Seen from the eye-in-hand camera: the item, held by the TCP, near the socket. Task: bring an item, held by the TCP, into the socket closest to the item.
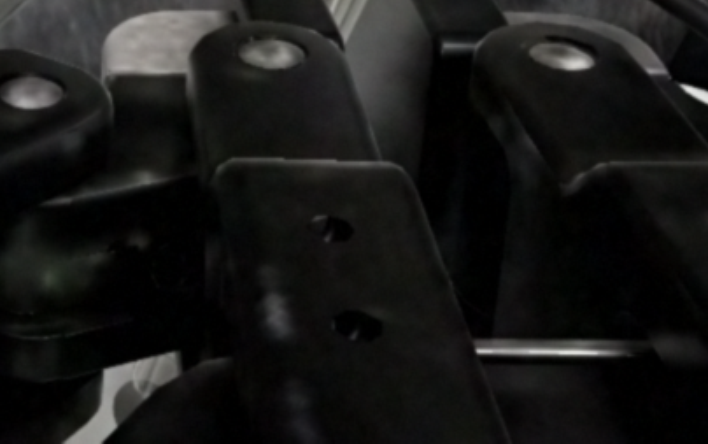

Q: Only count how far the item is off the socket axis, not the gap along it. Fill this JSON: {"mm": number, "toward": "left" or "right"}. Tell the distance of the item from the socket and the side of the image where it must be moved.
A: {"mm": 2.4, "toward": "left"}
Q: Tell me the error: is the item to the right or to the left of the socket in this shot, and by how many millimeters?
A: To the right, 2.4 millimeters
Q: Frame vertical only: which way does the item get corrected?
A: Toward the bottom
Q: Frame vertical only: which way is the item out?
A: Toward the top
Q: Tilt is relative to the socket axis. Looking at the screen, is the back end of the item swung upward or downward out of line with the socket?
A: downward
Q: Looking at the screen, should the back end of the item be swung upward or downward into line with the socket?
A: upward
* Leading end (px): [159, 376]
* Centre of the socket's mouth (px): [144, 413]
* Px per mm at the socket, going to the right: 5.0
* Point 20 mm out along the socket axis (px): [188, 378]
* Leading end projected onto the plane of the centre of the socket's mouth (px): [154, 381]
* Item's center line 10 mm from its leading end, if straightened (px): [181, 359]
